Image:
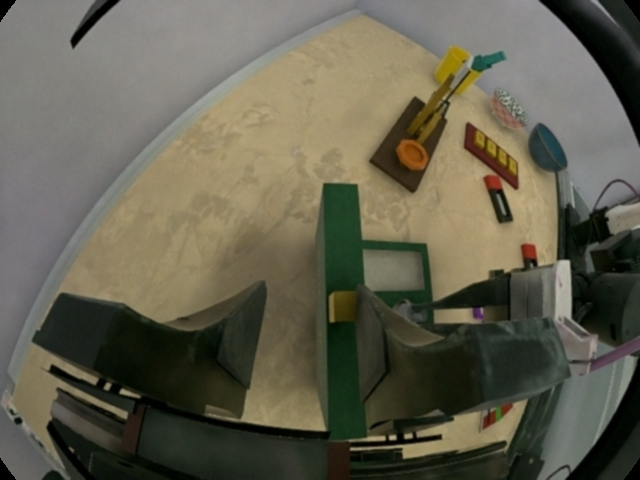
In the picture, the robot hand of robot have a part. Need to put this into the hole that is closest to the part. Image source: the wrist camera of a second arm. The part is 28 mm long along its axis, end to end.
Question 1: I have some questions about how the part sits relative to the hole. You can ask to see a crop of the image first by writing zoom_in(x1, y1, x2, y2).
zoom_in(340, 280, 440, 380)
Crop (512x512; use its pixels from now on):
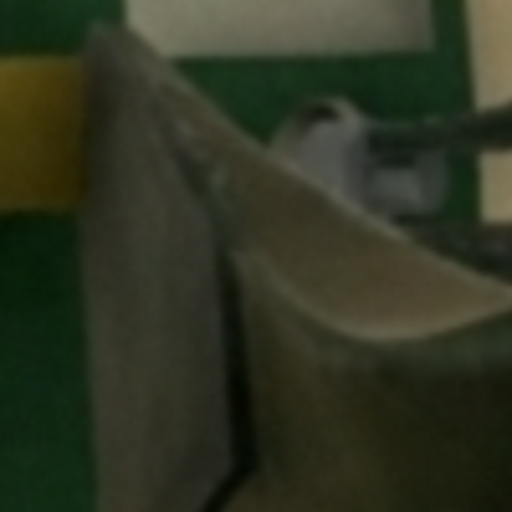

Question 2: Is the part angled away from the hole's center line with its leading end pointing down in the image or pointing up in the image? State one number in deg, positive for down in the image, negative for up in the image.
-6

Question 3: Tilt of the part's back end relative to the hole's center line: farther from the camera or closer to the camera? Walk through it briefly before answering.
If it were straight, the part would be seen about 31° from end-on
It's seen about 55° from end-on
Its back end leans 55 - 31 = 24° farther from the camera, so its leading end points closer to the camera
Final answer: farther

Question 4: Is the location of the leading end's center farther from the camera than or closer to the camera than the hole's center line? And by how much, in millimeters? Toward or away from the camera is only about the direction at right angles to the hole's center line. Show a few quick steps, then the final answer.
Leading end at (324, 180), hole at (329, 162)
Gap along the axis ≈ 11.6 mm
Pushed straight in, it lands at (298, 182)
Its miss has a component of 32.4 px closer to the camera
Scale that way ≈ 3.75 px/mm
Offset = 32.4 / 3.75 = 8.6 mm
Final answer: 8.6 mm closer

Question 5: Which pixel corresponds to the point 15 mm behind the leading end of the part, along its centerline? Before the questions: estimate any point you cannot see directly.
(381, 180)

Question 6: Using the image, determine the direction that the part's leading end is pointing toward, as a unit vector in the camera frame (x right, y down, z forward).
[-0.61, 0.17, 0.77]

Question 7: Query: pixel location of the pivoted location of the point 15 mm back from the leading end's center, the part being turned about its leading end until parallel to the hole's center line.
(360, 176)
